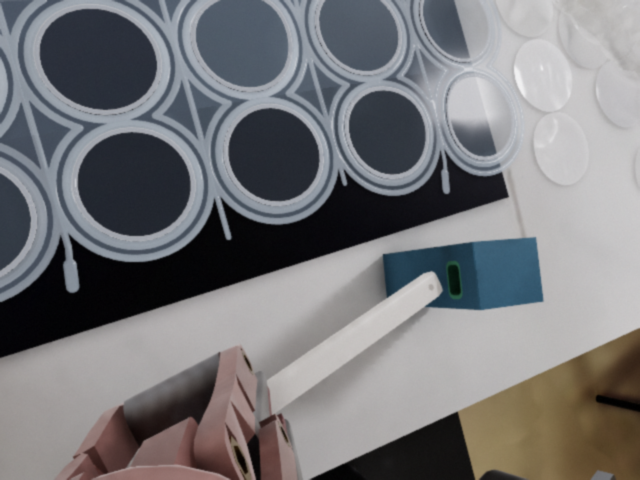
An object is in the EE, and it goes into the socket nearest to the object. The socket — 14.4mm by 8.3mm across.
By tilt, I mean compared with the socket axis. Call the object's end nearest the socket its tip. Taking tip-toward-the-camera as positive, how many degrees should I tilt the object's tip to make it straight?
8 degrees
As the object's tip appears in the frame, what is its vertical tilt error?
Tip tilted up
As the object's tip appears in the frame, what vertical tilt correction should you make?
Tip tilted down
